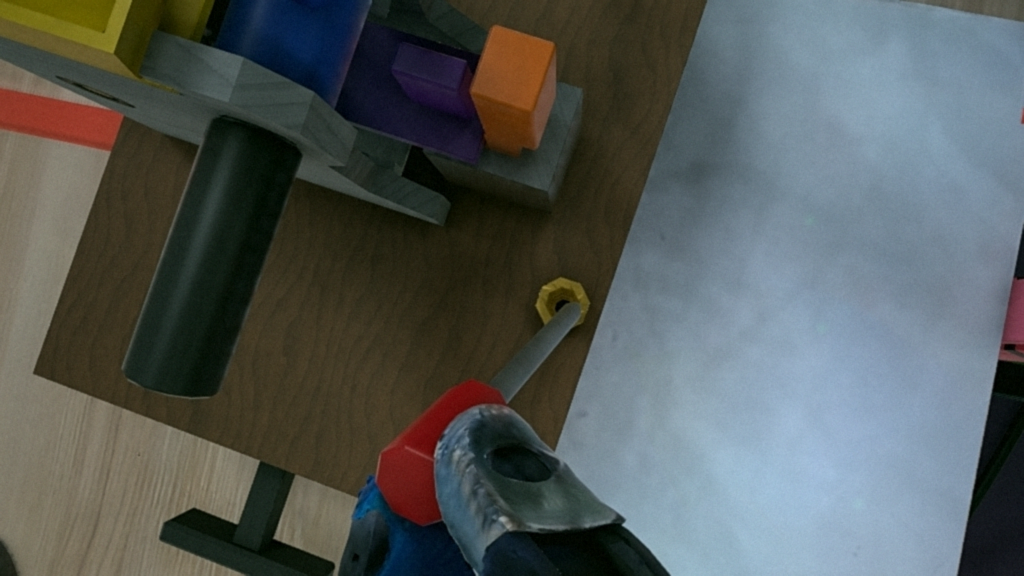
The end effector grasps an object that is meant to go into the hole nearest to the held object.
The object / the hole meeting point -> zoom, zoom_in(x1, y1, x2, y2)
zoom_in(530, 240, 630, 340)
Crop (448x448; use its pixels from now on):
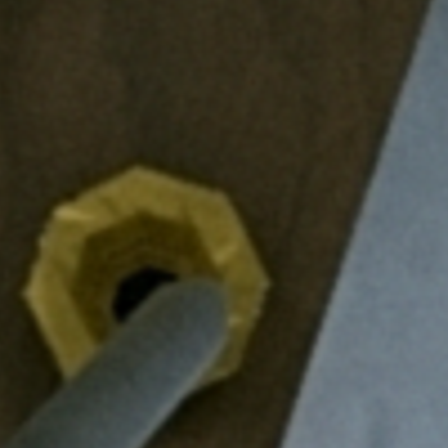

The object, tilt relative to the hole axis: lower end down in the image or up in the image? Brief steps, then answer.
Lower end at (213,292)
20 mm back along its center line: (126,388)
If it were straight, that would be at (219,286)
The difference has a component of 102.2 px down in the image
At about 15.93 px/mm, that's 102.2 / 15.93 = 6.4 mm
Its top leans asin(6.4 / 20) = 19° that way, so its lower end points up in the image
Final answer: up

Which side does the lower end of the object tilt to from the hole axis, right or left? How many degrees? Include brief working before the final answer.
Lower end at (213,292)
20 mm back along its center line: (126,388)
If it were straight, that would be at (219,286)
The difference has a component of 92.8 px left
At about 15.98 px/mm, that's 92.8 / 15.98 = 5.8 mm
Its top leans asin(5.8 / 20) = 17° that way, so its lower end points right
Final answer: 17 degrees right

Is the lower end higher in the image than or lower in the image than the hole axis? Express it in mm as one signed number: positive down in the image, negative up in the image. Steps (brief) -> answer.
Lower end at (213,292), hole at (145,287)
Gap along the axis ≈ 2.9 mm
Pushed straight in, it lands at (212,293)
Its miss has a component of 6.4 px down in the image
Scale that way ≈ 14.18 px/mm
Offset = 6.4 / 14.18 = 0.5 mm
Final answer: 0.5
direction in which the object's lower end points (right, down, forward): [0.37, -0.28, 0.89]
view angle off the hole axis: 1 degree
